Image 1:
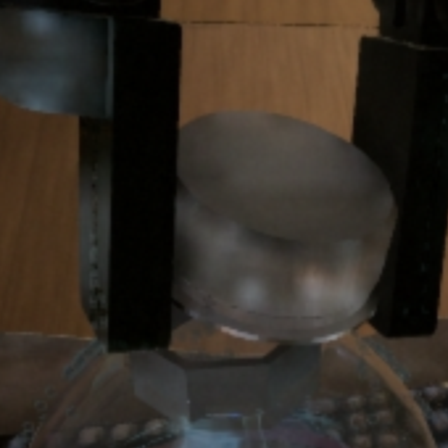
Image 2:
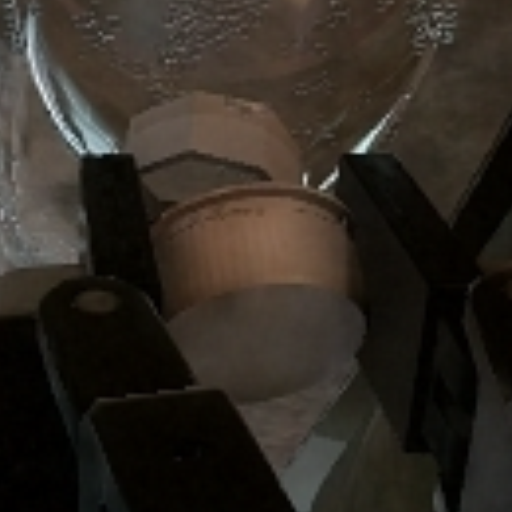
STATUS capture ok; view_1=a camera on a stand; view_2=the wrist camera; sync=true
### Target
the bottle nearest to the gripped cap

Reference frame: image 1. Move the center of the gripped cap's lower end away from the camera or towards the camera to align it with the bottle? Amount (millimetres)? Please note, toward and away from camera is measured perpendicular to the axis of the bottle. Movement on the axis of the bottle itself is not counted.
Towards, 0.9 mm

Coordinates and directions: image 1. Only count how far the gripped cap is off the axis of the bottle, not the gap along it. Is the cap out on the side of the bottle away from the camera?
Yes

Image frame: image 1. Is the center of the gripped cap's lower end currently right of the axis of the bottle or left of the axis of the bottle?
Right

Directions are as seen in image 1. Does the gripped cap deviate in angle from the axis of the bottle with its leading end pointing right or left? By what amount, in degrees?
Left, 14.6°

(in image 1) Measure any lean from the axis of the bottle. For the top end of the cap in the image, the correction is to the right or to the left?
left

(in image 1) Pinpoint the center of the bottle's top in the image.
[225, 304]

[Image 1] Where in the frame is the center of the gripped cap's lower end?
[265, 263]

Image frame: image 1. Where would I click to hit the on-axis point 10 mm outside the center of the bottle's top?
[221, 243]

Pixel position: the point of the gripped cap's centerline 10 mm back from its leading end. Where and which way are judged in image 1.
[284, 201]

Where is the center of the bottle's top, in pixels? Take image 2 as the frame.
[200, 218]

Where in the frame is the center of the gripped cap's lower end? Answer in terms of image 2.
[238, 257]

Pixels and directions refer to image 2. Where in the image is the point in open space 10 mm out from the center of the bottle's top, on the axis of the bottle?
[194, 277]

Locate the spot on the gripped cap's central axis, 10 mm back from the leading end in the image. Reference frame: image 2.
[254, 321]

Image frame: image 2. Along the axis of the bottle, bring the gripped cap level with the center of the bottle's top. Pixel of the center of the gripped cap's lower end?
[241, 223]

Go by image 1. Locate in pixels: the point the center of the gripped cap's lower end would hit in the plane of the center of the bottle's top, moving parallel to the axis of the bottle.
[266, 297]

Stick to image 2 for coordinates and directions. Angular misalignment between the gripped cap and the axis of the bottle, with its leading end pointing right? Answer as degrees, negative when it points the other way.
-14.1
